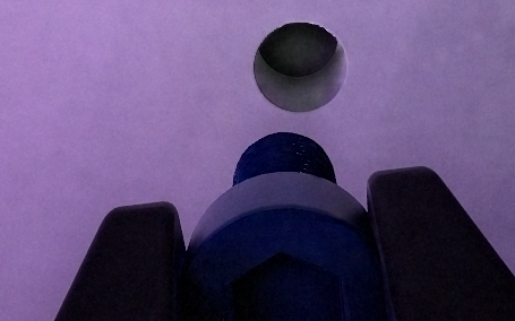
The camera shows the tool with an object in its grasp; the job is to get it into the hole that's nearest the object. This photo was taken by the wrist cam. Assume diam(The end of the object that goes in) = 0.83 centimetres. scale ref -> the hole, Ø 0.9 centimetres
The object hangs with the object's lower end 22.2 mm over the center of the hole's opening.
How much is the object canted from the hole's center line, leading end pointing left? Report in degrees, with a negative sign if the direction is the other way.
-1

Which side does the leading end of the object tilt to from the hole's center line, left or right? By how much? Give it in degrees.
Right, 1 degree

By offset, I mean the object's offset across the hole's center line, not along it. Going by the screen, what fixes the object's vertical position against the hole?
Bring it higher

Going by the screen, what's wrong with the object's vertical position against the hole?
It's low

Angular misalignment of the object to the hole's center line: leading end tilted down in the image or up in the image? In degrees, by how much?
Down, 4 degrees

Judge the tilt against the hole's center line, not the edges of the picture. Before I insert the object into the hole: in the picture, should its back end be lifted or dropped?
Dropped

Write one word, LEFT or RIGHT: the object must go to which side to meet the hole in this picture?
RIGHT

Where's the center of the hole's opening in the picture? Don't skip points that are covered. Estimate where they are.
(300, 67)

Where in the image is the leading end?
(284, 180)

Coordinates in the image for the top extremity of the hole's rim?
(300, 22)

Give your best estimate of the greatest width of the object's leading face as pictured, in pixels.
102 px

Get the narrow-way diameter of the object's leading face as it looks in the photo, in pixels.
98 px

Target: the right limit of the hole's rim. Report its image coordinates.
(346, 66)

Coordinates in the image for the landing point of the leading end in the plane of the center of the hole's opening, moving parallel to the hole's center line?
(281, 105)
